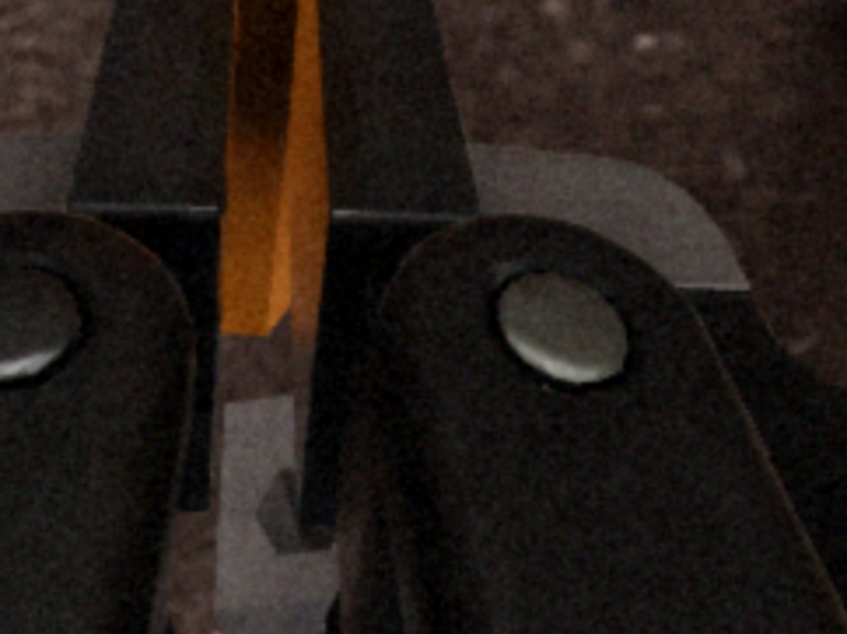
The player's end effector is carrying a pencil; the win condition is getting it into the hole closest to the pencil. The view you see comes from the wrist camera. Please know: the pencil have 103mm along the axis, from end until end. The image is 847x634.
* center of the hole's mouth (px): [304, 508]
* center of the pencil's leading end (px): [245, 303]
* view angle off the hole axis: 35 degrees
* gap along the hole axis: 26 mm
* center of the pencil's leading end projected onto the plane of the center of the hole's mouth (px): [300, 486]
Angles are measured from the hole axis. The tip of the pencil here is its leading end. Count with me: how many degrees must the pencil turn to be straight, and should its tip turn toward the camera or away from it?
4 degrees, toward the camera.
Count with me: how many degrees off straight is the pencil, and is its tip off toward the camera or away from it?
4 degrees, away from the camera.
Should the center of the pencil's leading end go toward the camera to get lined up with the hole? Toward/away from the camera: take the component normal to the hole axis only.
yes
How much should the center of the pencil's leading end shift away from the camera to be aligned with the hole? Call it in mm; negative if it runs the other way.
-2
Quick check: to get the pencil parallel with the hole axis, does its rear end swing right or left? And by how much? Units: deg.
left, 15 degrees
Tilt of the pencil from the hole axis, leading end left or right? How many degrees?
left, 15 degrees
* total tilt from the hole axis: 15 degrees
